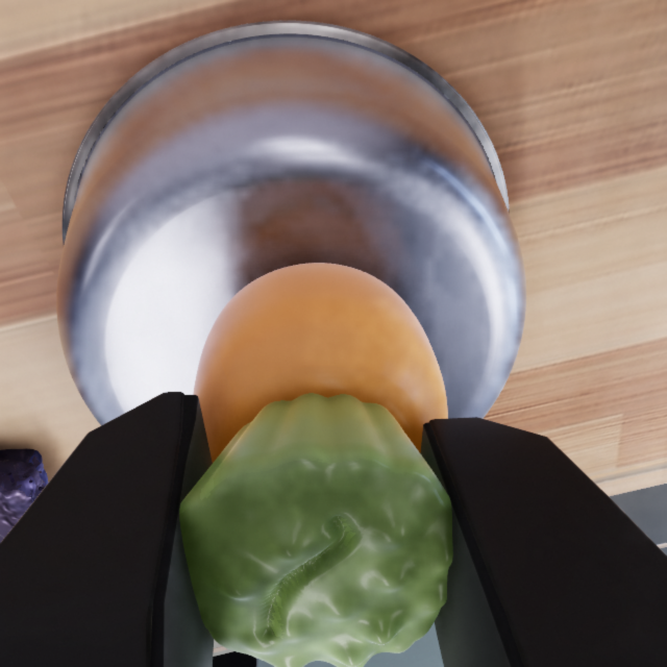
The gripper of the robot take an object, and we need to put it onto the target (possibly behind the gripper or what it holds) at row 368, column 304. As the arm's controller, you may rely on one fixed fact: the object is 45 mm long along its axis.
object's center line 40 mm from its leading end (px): x=326, y=568
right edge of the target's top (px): x=511, y=344
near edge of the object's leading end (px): x=307, y=260
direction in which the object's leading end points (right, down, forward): [-0.05, -0.47, 0.88]
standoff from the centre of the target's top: 13.4 mm
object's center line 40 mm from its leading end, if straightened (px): x=346, y=583
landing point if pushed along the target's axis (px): x=312, y=323
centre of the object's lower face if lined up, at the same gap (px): x=308, y=411
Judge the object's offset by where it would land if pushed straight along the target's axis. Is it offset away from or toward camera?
Toward
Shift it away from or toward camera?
Away
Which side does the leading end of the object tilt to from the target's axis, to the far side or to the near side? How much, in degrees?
far side, 4.2°
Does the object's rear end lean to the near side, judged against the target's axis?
yes
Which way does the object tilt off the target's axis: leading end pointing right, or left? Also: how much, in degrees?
right, 2.8°
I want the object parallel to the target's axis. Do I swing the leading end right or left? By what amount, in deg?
left, 2.8°
